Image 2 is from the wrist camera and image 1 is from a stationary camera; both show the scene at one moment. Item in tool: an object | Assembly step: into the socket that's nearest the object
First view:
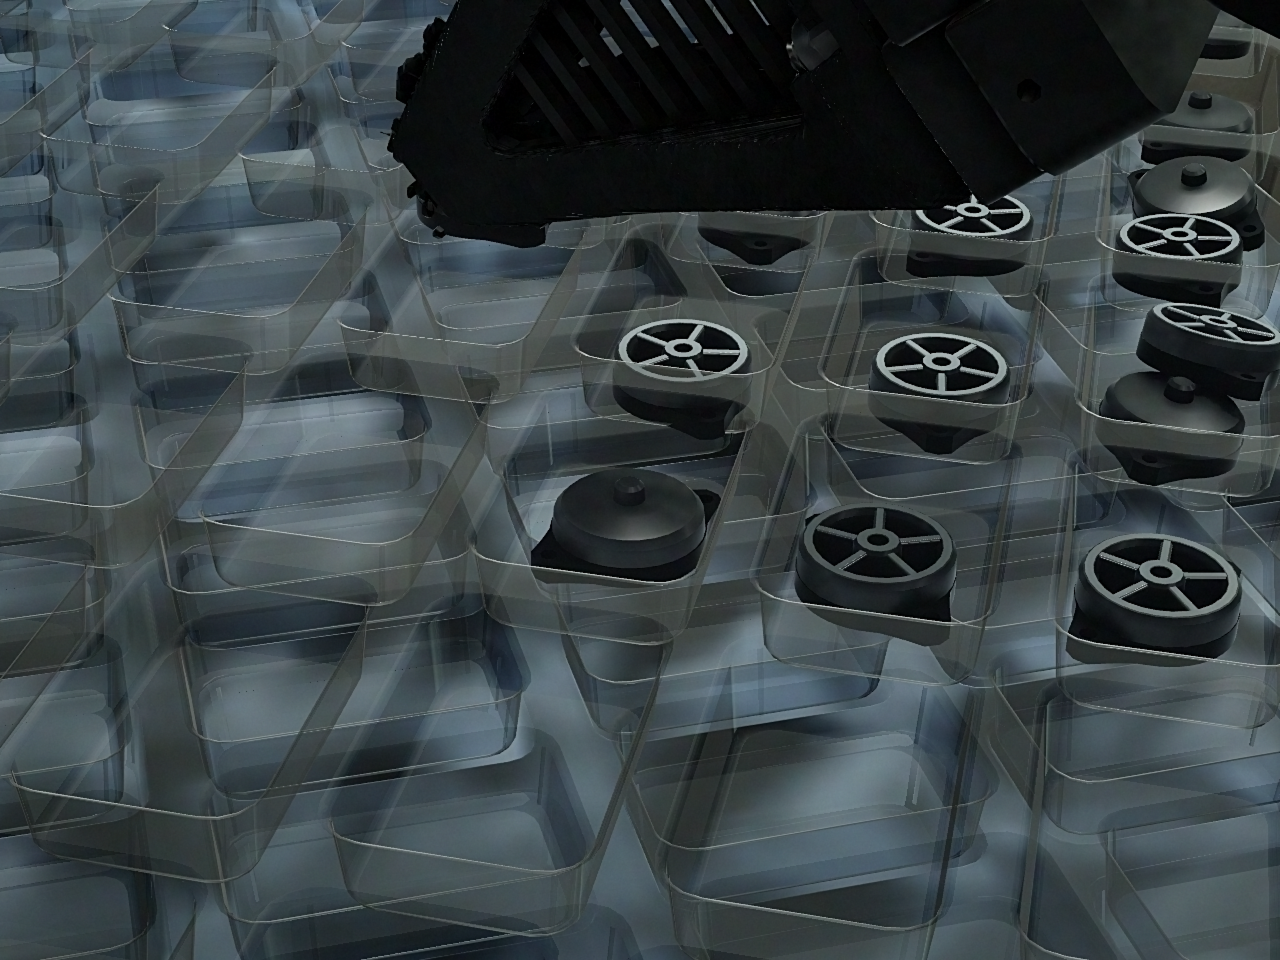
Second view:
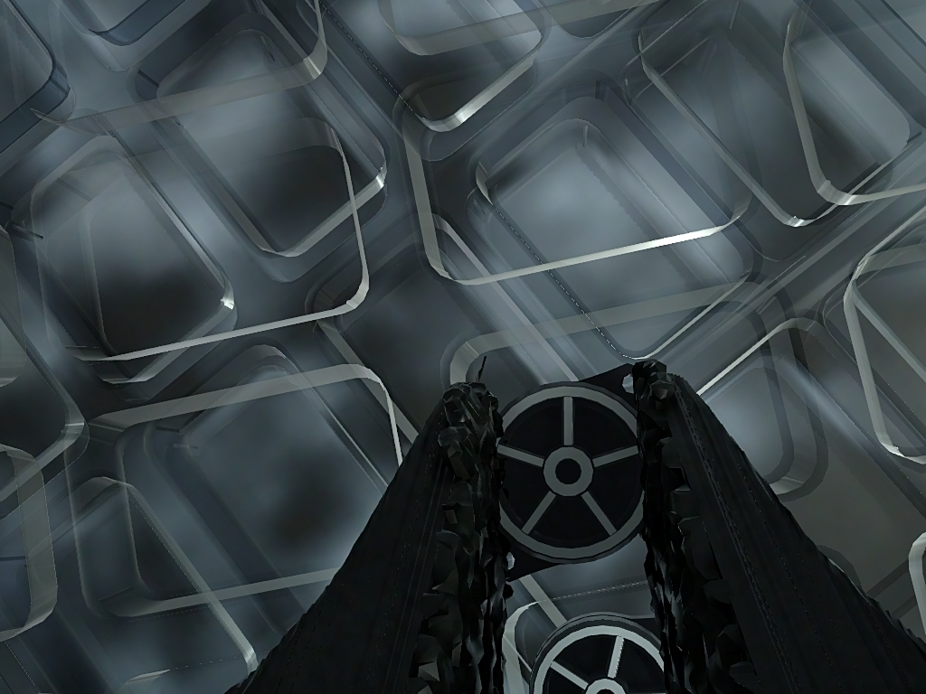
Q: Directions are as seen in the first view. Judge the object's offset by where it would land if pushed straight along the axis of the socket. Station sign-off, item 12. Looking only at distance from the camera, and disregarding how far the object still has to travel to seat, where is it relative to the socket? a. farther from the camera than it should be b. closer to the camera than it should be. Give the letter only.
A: b

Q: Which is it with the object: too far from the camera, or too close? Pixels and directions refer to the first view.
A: Too close to the camera, 9.7 mm.

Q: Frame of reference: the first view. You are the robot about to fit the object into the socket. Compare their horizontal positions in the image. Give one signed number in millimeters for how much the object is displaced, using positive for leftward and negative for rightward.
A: -3.2 mm

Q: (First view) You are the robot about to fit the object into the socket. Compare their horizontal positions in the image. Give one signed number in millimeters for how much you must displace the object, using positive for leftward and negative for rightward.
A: +3.2 mm

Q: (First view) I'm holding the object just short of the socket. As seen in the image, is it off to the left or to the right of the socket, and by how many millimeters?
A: To the right, 3.2 mm
